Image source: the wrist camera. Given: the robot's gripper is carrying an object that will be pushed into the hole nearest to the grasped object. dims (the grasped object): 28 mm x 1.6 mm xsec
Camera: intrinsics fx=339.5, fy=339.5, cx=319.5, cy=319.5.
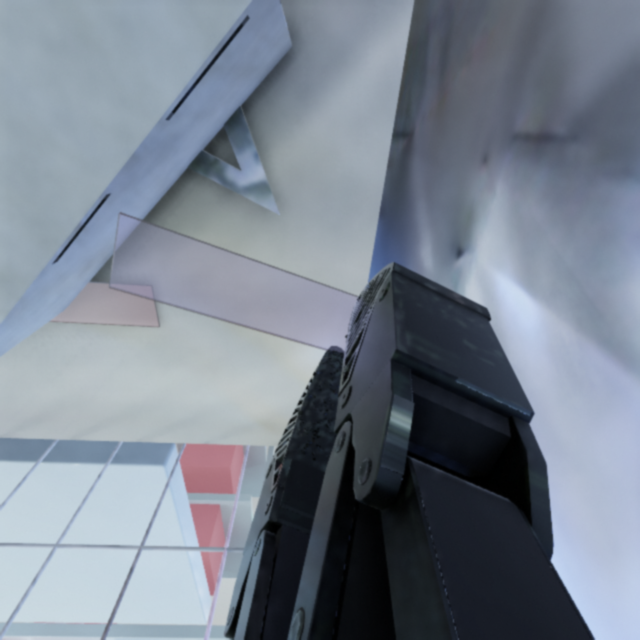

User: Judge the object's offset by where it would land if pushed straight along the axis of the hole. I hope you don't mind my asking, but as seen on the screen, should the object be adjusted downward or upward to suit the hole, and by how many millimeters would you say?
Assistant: Downward, 1 mm

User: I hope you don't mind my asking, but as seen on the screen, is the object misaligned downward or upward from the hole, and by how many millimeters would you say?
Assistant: Upward, 1 mm

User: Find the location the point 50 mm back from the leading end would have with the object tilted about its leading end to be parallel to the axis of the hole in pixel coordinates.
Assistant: (228, 344)

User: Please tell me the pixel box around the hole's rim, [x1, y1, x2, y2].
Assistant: [55, 198, 107, 260]

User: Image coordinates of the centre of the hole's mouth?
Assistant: (80, 230)

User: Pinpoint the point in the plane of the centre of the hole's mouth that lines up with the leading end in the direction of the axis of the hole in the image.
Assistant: (82, 226)

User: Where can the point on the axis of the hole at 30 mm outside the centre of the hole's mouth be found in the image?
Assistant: (158, 292)

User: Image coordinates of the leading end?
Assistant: (114, 252)

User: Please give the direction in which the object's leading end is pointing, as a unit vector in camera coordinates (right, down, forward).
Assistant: [-0.91, -0.29, -0.30]

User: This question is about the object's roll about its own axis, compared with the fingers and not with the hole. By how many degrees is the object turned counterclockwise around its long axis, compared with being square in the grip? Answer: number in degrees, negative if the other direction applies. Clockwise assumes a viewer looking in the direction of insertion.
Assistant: -4

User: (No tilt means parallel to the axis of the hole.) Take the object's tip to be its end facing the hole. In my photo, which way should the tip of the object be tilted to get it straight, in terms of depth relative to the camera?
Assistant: Toward the camera

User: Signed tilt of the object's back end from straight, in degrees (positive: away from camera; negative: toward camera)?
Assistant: -9°

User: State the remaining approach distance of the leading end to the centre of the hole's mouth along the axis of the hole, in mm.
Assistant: 11 mm

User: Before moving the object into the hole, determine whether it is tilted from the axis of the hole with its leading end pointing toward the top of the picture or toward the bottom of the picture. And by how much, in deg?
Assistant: Down, 24°

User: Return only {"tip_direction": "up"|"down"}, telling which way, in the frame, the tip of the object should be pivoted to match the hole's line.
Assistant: {"tip_direction": "up"}

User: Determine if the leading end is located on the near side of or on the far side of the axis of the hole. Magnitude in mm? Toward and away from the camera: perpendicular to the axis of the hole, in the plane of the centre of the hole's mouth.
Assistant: Near side, 2 mm

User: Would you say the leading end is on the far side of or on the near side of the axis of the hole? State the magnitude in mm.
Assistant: Near side, 2 mm

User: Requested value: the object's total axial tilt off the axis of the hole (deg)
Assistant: 26°
